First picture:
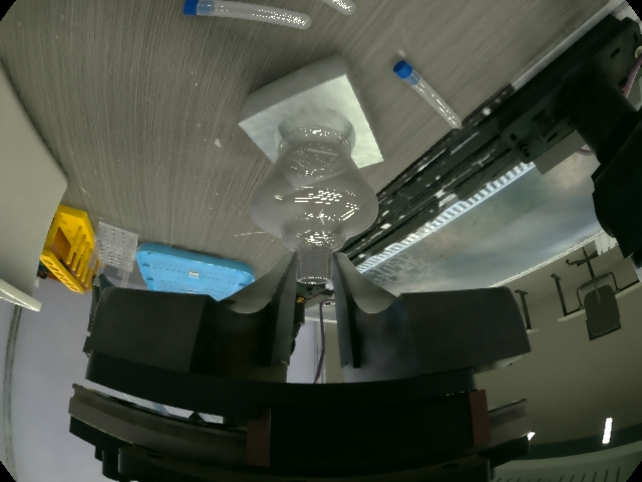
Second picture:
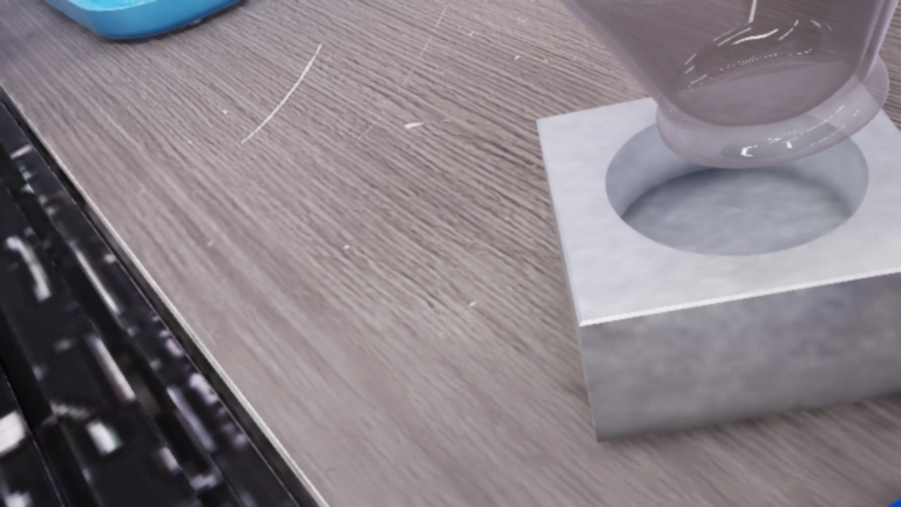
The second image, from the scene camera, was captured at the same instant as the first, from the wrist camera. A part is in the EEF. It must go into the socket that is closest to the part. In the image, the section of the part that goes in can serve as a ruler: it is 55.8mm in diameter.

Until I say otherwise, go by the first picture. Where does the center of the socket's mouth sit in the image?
(315, 140)

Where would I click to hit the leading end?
(314, 148)

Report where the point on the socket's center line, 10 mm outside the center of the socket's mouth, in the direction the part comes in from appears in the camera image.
(315, 149)

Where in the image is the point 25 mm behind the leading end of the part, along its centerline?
(314, 179)

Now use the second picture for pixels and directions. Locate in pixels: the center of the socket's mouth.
(731, 172)

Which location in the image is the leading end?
(768, 108)

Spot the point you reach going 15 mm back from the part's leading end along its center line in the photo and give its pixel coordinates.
(757, 50)

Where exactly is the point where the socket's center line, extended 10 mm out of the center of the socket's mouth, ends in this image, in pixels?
(731, 139)

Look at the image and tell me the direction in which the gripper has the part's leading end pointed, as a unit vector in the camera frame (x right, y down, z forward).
[0.35, 0.77, 0.54]

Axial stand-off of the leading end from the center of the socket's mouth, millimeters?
19.0 mm

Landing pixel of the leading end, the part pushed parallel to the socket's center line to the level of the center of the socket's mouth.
(766, 175)

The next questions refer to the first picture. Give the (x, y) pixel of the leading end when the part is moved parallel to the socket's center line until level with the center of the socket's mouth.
(314, 132)

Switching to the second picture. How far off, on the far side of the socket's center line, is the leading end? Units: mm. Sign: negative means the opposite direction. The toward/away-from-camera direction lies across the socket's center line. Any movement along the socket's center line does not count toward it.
-1.1

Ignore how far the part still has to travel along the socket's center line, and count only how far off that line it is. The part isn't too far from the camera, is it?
No, it isn't.

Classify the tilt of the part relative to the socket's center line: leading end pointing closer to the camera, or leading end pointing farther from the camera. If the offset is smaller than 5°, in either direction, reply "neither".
neither

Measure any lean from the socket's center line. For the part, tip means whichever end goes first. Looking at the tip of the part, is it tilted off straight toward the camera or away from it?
Toward

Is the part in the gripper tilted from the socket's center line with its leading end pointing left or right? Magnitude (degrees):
10° right

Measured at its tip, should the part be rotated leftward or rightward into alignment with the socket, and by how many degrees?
Leftward, 10°
